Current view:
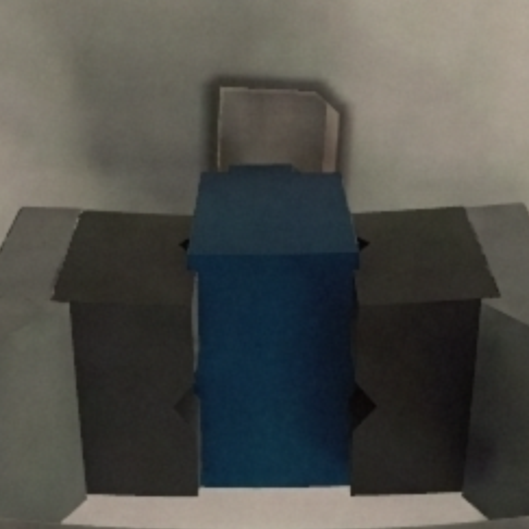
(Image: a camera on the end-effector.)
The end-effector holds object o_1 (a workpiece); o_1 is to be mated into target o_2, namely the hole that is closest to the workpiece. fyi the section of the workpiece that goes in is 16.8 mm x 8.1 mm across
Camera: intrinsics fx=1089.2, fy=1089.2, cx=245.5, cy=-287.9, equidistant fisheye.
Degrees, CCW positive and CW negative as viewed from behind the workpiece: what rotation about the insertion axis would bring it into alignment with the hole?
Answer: -3°
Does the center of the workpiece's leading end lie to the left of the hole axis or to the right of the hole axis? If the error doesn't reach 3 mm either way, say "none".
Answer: none
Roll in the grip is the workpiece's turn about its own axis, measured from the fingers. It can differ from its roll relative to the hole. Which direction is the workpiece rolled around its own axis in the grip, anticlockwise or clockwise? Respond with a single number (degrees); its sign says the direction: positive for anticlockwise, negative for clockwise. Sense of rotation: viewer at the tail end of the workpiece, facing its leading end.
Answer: 1
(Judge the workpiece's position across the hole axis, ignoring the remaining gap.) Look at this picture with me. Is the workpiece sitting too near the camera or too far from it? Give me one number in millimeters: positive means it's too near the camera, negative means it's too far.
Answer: -4.4 mm
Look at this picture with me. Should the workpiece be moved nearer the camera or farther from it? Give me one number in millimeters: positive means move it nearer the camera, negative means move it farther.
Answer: +4.4 mm
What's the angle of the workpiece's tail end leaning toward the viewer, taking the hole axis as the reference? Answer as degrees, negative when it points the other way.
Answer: 10
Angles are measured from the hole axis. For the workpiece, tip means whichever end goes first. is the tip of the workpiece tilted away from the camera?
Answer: yes
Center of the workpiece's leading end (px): (272, 243)
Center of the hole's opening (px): (276, 180)
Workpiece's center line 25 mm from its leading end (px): (276, 375)
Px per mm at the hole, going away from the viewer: 8.7
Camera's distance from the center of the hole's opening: 10.8 cm
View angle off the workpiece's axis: 24 degrees
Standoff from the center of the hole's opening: 4.6 mm
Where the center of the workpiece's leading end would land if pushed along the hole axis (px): (271, 218)
